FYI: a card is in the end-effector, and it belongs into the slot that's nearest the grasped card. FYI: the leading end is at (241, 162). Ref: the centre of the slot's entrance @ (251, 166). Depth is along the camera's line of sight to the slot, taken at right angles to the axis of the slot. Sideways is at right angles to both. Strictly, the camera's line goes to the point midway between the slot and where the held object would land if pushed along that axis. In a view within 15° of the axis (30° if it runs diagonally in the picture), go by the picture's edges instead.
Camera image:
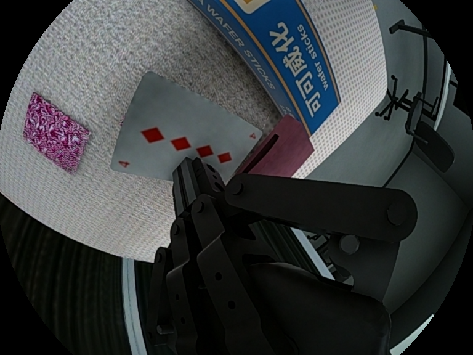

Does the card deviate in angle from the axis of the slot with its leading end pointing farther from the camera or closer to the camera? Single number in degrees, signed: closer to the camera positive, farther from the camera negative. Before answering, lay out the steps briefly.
If it were straight, the card would be seen about 37° from end-on
It's seen about 43° from end-on
Its rear end leans 43 - 37 = 6° farther from the camera, so its leading end points closer to the camera
Answer: 6

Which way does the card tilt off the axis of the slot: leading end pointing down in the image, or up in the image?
Up

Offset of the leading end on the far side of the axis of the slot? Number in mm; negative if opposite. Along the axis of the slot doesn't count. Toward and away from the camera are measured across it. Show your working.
Leading end at (241, 162), slot at (251, 166)
Gap along the axis ≈ 3.4 mm
Pushed straight in, it lands at (243, 163)
Its miss has a component of 8.3 px farther from the camera
Scale that way ≈ 1.07 px/mm
Offset = 8.3 / 1.07 = 7.8 mm
Answer: 7.8

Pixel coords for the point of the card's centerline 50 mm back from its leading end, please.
(184, 143)

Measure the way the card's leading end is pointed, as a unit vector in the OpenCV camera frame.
[0.66, 0.15, 0.73]

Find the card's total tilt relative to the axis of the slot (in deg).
7°
